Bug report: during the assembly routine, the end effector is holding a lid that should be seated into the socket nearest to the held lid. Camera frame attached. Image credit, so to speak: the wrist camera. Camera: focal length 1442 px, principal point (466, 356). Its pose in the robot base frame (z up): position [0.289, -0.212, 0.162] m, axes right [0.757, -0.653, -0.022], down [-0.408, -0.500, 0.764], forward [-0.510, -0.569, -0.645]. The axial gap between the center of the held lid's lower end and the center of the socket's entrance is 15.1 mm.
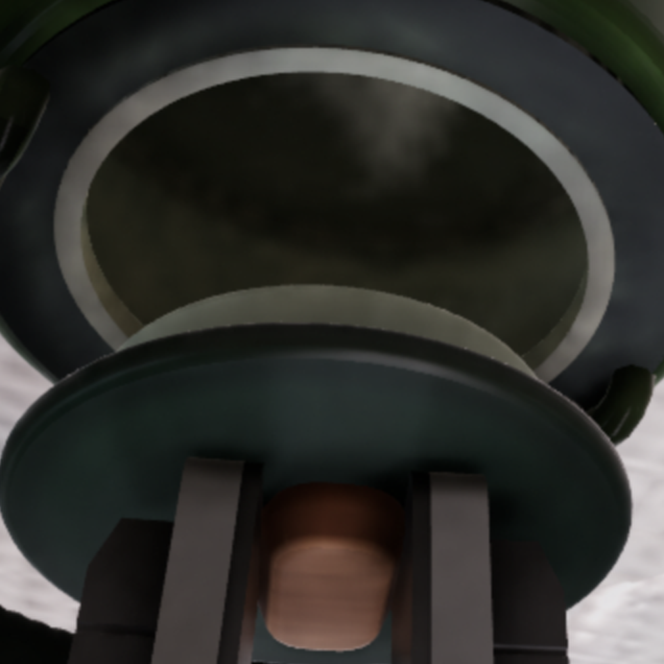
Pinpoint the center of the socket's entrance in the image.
(335, 274)

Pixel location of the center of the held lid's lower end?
(325, 424)

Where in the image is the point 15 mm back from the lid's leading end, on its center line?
(317, 551)

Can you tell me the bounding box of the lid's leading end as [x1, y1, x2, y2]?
[94, 279, 552, 537]

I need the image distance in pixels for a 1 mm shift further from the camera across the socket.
6.4

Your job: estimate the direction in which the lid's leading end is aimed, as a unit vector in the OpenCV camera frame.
[0.00, -0.80, 0.60]

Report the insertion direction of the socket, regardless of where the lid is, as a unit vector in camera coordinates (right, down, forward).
[0.02, -0.76, 0.64]

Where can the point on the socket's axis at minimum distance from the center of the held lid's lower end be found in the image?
(323, 383)

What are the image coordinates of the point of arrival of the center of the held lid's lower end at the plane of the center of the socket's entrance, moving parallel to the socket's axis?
(337, 315)

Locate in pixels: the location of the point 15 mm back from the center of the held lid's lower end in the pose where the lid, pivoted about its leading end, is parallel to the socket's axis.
(312, 547)

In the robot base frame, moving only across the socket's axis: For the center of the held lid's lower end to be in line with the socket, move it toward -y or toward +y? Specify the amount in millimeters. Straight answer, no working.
+y, 4.9 mm

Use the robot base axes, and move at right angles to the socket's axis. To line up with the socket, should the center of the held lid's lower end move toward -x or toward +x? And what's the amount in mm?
+x, 4.6 mm

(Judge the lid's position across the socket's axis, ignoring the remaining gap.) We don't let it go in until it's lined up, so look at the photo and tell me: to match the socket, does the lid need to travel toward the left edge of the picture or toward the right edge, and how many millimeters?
Toward the left edge, 0.7 mm

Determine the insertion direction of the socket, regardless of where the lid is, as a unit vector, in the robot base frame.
[0.00, 0.00, -1.00]

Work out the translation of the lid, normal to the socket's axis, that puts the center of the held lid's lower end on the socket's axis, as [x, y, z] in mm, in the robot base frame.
[4.6, 4.9, 0.0]

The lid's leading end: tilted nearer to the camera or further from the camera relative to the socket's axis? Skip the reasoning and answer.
nearer

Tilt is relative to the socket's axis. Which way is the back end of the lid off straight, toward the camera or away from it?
Away from the camera, by 3.0°.

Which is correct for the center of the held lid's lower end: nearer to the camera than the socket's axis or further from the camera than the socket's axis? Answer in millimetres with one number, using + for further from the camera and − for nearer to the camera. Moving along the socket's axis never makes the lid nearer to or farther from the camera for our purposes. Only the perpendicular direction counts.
6.6

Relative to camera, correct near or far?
Near

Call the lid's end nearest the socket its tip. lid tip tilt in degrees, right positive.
-1.9

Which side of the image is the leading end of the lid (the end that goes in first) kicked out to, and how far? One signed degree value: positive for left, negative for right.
1.9°
